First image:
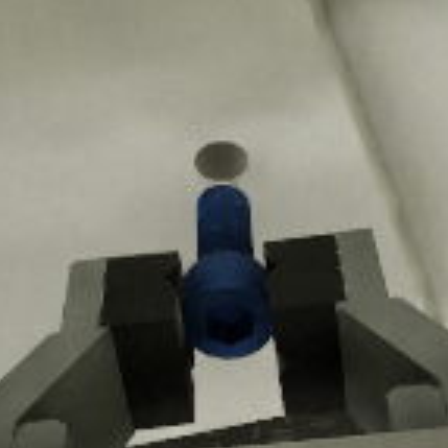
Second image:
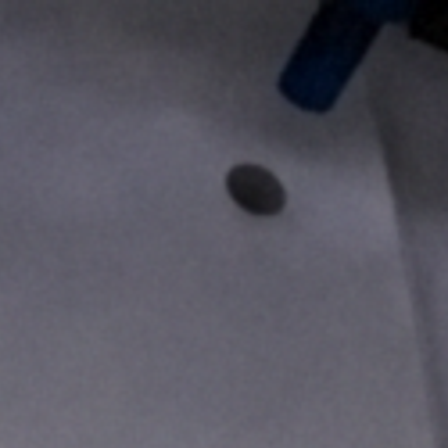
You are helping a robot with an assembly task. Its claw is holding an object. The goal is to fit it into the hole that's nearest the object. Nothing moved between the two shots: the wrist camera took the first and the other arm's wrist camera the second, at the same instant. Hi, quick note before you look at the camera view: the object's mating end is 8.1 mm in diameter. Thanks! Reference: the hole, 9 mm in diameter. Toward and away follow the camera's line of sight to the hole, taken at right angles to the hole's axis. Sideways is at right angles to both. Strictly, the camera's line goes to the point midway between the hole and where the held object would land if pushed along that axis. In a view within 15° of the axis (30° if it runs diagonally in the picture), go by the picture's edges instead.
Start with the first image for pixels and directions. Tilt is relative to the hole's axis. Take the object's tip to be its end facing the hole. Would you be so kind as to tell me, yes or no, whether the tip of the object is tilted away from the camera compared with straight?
Yes
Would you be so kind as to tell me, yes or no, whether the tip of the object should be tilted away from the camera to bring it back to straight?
No
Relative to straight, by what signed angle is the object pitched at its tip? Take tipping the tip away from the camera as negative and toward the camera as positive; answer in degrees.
-11.8°
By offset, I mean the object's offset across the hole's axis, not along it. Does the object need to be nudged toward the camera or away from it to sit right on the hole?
Away from it
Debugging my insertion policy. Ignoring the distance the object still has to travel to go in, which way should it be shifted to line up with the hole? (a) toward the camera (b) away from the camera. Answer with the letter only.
b
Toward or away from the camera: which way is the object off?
Toward the camera
